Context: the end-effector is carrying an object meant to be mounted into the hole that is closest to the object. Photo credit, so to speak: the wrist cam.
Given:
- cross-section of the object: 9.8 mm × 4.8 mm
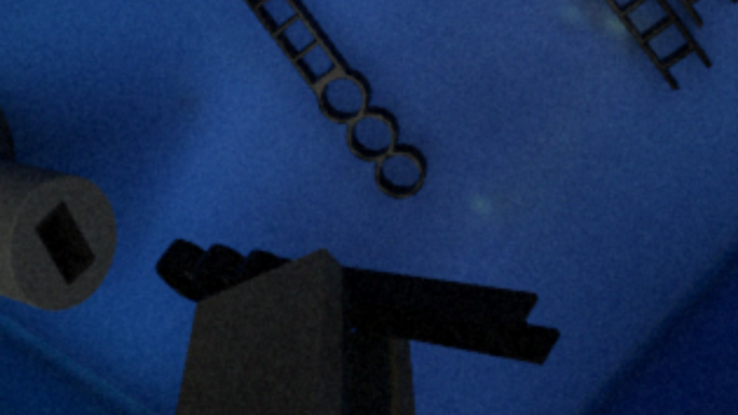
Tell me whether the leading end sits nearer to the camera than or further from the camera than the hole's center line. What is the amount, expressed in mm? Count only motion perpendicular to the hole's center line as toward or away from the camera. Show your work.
Leading end at (170, 268), hole at (65, 244)
Gap along the axis ≈ 20.2 mm
Pushed straight in, it lands at (86, 245)
Its miss has a component of 19.9 px further from the camera
Scale that way ≈ 4.56 px/mm
Offset = 19.9 / 4.56 = 4.4 mm
Answer: Further, 4.4 mm

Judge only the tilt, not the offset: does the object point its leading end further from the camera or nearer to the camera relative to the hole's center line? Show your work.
Leading end at (170, 268)
50 mm back along its center line: (412, 308)
If it were straight, that would be at (442, 342)
The difference has a component of 32.9 px nearer to the camera
At about 4.08 px/mm, that's 32.9 / 4.08 = 8.1 mm
Its tail end leans asin(8.1 / 50) = 9° that way, so its leading end points further from the camera
Answer: Further

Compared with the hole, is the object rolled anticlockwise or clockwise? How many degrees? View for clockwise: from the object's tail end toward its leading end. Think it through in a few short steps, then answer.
Across its leading end, its midline runs from (162, 279) to (179, 256)
Matched to the hole, that would run from (160, 278) to (180, 258)
So it's rolled about 9° anticlockwise
Answer: Anticlockwise, 9°

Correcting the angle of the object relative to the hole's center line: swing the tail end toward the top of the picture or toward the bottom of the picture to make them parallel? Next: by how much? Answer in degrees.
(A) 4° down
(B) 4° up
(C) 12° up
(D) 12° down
A

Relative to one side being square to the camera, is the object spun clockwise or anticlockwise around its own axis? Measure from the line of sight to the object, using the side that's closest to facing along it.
Clockwise

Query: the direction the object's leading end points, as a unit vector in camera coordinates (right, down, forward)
[-0.65, -0.13, 0.75]

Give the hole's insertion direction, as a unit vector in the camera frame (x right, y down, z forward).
[-0.74, -0.22, 0.63]
